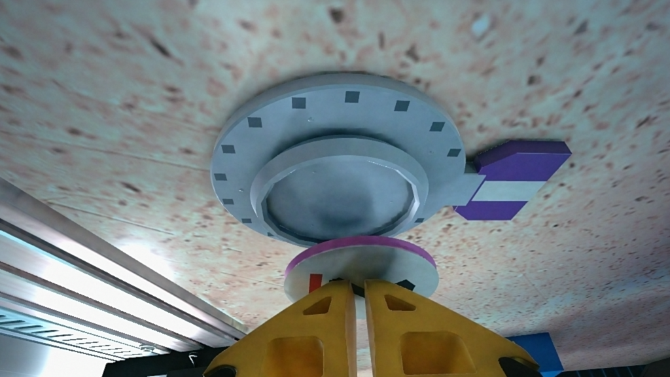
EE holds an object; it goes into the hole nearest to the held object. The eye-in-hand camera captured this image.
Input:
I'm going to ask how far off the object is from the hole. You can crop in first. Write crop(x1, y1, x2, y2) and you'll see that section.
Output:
crop(220, 30, 550, 360)
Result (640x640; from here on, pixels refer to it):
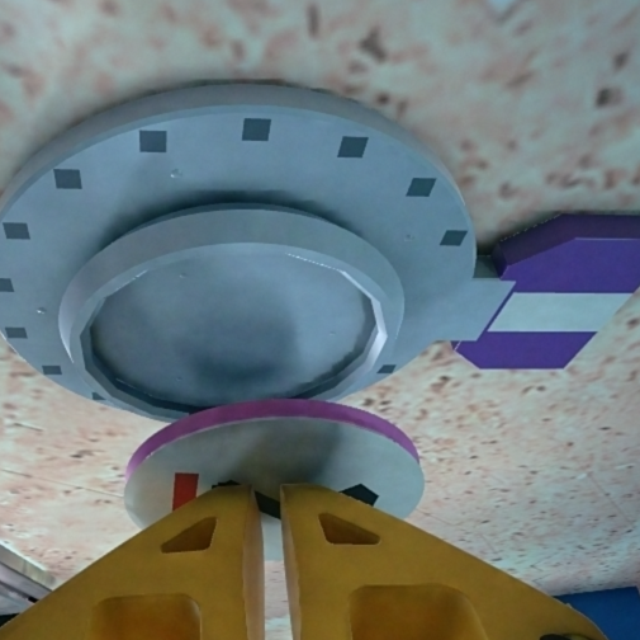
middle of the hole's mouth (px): (233, 353)

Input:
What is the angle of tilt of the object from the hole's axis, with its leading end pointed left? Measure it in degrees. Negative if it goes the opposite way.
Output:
-1.2

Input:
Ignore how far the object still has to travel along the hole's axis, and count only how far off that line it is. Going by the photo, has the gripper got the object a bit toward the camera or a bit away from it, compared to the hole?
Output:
A bit away from the camera, 8 mm.

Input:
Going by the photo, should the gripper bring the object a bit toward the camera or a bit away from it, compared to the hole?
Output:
A bit toward the camera, 8 mm.
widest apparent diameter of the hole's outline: 297 px
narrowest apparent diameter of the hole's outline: 164 px
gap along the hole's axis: 16 mm
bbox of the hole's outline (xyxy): [85, 254, 382, 421]
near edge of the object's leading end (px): (267, 396)
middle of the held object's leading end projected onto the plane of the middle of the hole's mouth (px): (261, 378)

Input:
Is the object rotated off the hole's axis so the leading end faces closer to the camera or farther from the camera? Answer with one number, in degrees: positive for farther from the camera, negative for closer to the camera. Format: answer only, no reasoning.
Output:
5.9

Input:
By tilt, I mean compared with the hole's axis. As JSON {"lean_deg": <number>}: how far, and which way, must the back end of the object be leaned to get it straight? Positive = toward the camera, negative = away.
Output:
{"lean_deg": -5.9}
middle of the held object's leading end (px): (271, 480)
